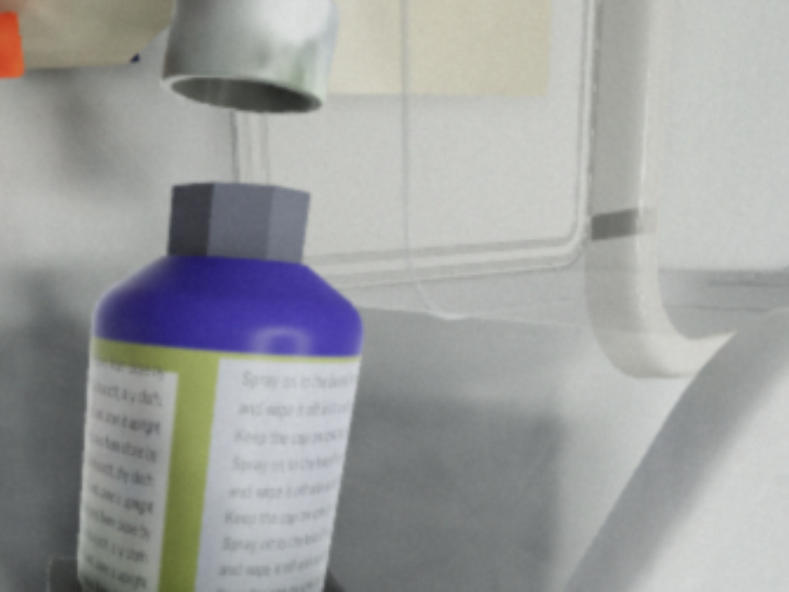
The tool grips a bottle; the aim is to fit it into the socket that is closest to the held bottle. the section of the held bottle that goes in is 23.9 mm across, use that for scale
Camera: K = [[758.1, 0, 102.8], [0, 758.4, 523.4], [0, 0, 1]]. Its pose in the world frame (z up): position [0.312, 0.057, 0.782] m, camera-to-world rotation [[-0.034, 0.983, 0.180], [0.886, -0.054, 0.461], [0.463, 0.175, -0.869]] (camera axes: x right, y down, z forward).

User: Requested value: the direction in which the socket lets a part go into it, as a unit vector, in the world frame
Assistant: [-0.98, 0.02, 0.20]
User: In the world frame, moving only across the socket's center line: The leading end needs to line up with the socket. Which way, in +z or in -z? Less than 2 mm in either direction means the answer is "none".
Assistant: -z
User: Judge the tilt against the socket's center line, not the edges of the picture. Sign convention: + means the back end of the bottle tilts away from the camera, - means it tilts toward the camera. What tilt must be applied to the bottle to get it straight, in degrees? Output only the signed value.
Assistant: +2.2
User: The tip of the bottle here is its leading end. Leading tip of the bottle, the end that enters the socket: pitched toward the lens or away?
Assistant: Away
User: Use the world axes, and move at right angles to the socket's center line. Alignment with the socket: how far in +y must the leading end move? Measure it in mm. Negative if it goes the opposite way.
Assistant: 6
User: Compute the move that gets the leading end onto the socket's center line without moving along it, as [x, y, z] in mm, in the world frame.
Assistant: [-2.5, 5.7, -13.0]
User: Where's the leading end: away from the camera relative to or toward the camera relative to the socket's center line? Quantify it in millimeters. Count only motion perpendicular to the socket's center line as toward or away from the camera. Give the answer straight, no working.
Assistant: toward, 14 mm
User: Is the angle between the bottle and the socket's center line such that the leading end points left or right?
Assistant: left
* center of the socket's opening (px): (240, 95)
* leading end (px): (239, 192)
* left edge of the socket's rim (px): (170, 86)
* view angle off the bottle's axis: 83.2°
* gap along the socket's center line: 18 mm
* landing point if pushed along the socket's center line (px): (260, 81)
